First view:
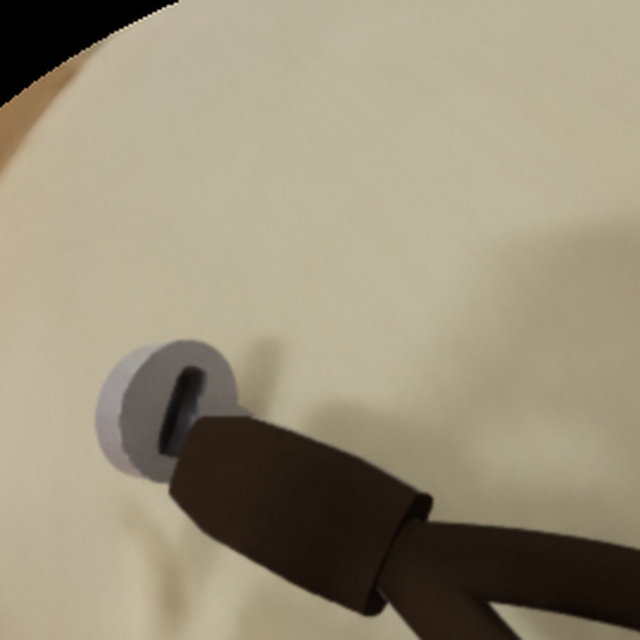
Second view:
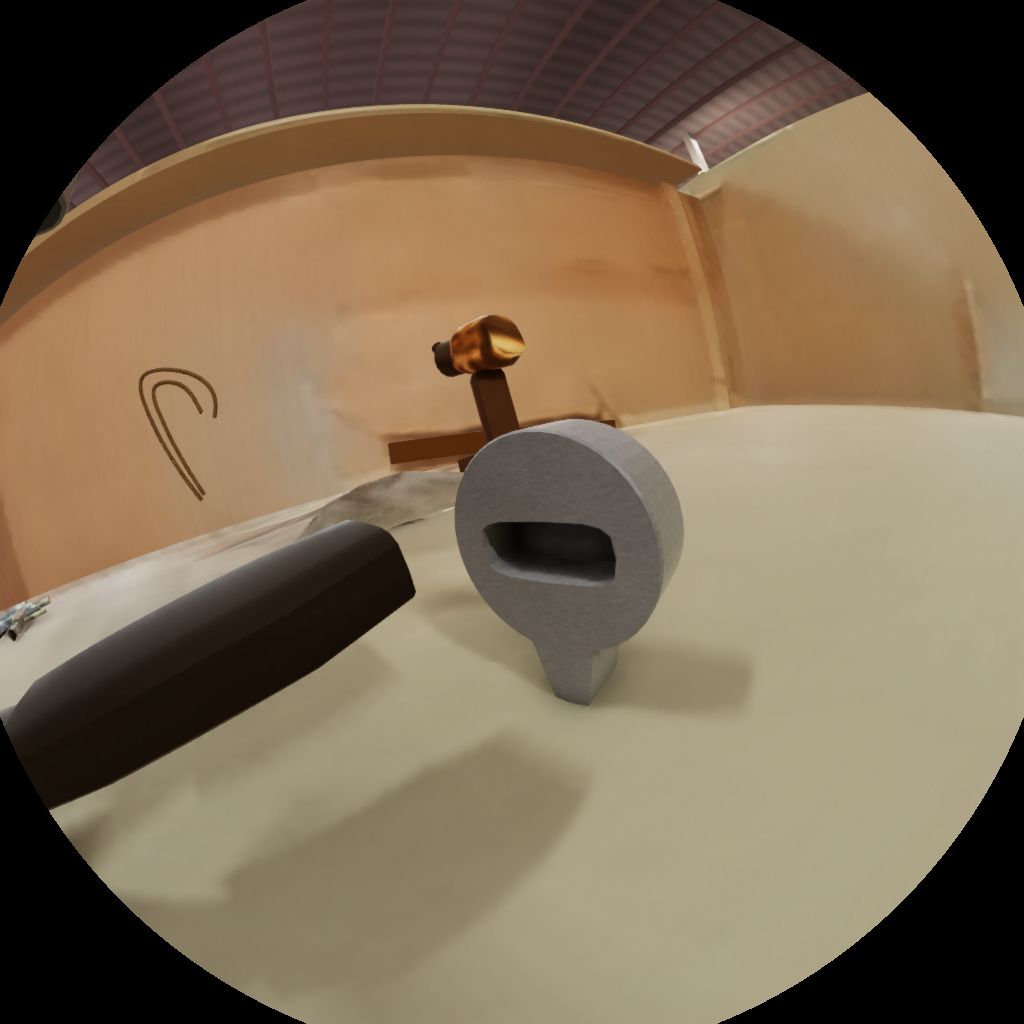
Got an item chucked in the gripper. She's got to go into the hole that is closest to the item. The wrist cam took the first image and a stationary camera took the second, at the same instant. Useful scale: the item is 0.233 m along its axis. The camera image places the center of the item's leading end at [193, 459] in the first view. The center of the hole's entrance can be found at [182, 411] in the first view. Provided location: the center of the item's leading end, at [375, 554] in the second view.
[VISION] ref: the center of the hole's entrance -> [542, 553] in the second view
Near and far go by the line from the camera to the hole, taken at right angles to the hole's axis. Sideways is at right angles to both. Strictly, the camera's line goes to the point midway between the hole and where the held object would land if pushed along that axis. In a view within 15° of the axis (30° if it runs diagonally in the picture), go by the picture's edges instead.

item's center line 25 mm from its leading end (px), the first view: [244, 479]
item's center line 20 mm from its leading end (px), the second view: [283, 603]
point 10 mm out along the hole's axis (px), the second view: [515, 572]
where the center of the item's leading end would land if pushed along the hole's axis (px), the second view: [476, 508]
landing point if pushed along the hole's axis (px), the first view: [147, 451]
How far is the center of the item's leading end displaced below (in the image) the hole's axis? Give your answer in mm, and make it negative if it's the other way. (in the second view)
-16
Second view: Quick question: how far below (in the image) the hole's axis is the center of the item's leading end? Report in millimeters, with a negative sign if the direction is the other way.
-16
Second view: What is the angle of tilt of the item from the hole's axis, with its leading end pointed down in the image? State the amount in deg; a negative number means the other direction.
-1
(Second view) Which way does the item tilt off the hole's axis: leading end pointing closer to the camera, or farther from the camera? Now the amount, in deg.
8° closer
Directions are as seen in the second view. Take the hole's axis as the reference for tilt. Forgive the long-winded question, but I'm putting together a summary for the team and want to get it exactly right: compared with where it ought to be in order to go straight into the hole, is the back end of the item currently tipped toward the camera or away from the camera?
Away
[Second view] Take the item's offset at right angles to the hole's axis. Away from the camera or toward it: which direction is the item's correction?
Toward the camera.
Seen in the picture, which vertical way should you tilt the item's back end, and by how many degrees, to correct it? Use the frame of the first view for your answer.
Up, 7°
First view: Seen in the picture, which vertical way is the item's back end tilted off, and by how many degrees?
Down, 7°
